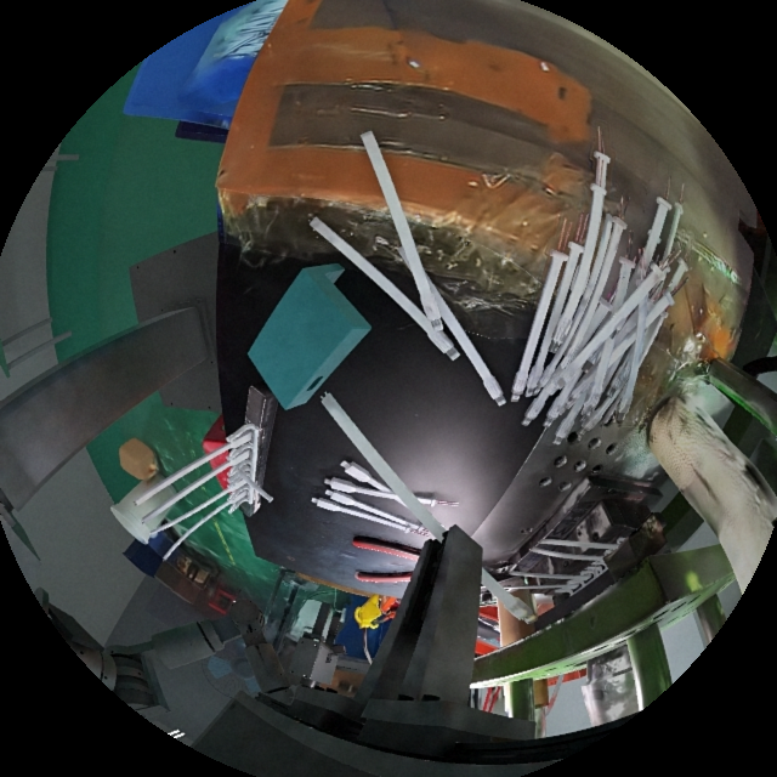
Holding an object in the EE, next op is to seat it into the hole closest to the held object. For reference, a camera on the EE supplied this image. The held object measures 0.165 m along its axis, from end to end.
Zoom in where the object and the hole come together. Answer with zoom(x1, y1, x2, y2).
zoom(260, 330, 390, 460)
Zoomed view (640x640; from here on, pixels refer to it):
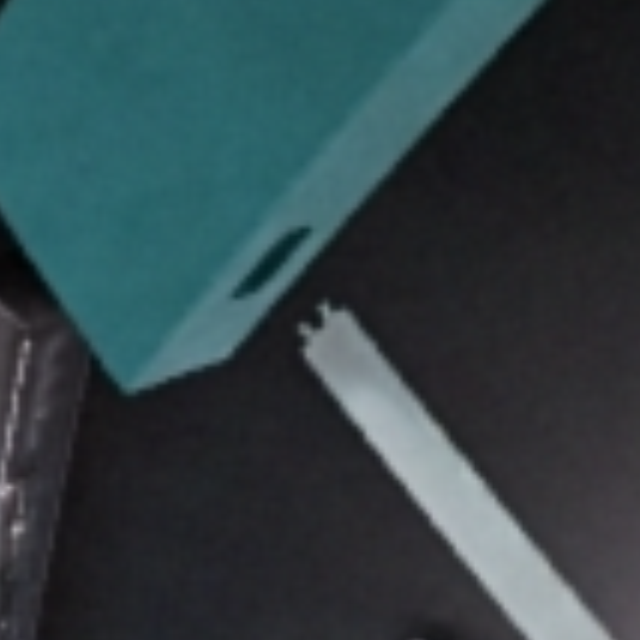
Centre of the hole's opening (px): (271, 262)
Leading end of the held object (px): (311, 315)
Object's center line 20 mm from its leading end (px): (439, 472)
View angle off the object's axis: 71°
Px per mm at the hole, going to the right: 10.3
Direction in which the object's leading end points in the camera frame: [-0.66, -0.73, 0.20]
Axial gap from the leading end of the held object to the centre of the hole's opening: 0.006 m
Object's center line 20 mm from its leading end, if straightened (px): (438, 477)
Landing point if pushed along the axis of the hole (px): (275, 267)
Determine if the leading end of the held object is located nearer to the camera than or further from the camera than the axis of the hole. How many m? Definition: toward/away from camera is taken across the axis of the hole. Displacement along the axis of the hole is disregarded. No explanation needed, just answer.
0.002 m further
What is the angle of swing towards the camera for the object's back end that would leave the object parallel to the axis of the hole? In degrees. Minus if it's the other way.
-5
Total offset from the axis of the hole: 0.002 m
